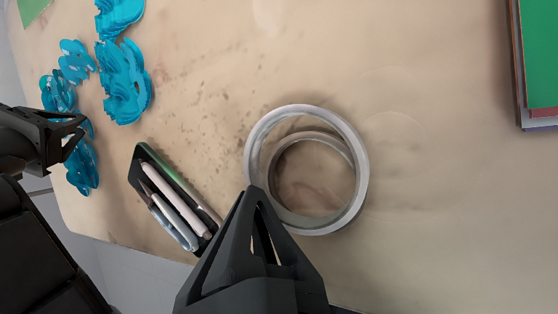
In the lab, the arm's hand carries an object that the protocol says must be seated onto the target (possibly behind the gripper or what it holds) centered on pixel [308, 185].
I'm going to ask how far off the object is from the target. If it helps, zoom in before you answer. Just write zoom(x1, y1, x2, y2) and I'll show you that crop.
zoom(210, 50, 440, 280)
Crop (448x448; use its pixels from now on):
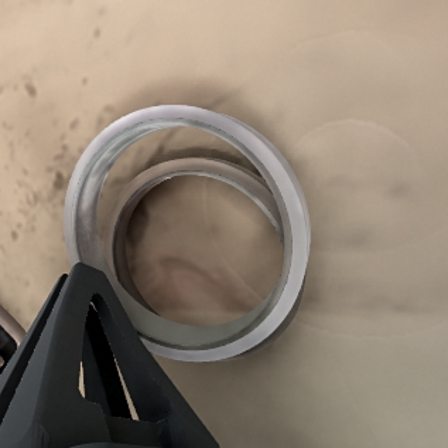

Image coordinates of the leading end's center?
(181, 229)

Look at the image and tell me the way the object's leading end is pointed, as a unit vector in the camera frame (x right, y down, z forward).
[0.48, -0.15, 0.87]

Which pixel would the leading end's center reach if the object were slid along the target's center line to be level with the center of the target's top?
(186, 226)

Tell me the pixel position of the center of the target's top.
(190, 263)

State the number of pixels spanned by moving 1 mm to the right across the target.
2.3

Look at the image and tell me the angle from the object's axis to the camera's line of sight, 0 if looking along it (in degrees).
24.5°

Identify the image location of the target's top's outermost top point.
(193, 157)

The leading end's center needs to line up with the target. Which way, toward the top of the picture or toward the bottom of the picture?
Down

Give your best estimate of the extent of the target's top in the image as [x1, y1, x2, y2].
[103, 158, 304, 361]

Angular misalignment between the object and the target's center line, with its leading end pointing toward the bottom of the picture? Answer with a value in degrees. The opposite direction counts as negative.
0.7
